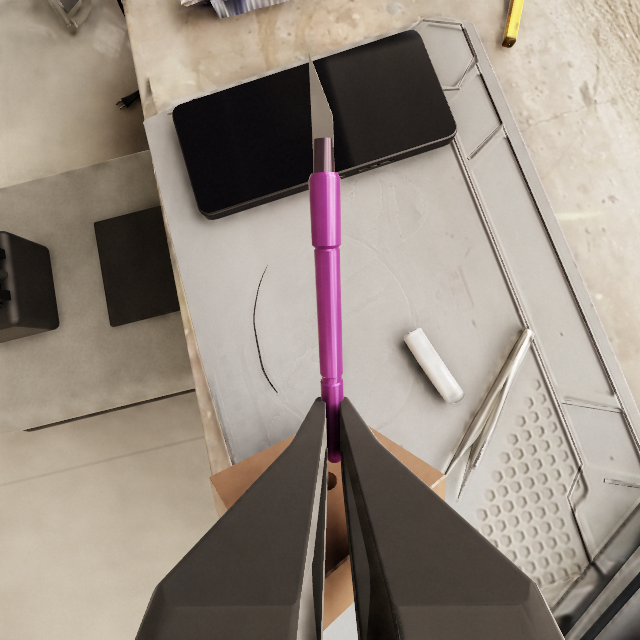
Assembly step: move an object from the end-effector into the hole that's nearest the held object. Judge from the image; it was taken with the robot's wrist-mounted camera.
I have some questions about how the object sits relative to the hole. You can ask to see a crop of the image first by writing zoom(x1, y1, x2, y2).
zoom(280, 400, 420, 540)
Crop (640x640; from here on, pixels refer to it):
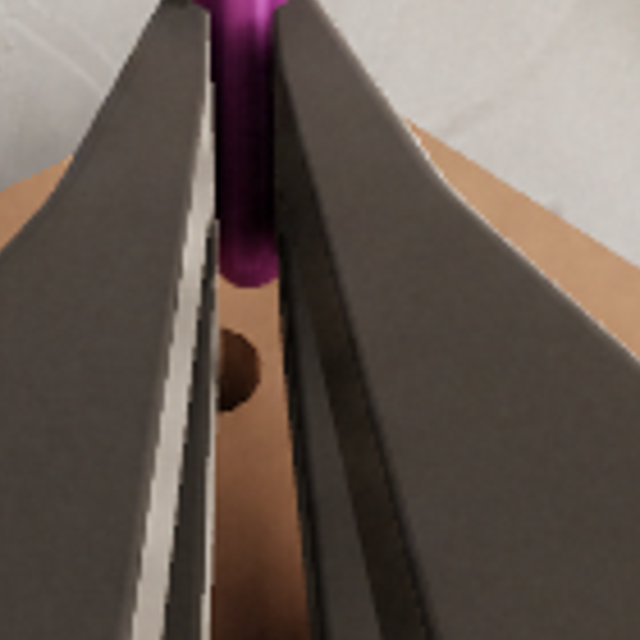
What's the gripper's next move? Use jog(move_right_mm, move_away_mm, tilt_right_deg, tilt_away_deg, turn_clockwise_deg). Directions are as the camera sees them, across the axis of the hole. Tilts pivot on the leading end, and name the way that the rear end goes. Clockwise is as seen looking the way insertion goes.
jog(-4.3, 2.8, -1, 2, 0)
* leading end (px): [249, 264]
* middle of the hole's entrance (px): [203, 369]
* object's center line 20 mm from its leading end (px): [241, 48]
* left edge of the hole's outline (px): [144, 373]
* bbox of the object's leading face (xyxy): [205, 232, 294, 297]
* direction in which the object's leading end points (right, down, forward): [0.04, 0.94, 0.33]
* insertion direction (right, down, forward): [0.07, 0.95, 0.30]
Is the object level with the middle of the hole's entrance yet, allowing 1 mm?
no
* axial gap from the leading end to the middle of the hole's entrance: 12.6 mm
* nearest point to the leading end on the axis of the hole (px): [194, 243]
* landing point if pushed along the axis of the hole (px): [257, 392]
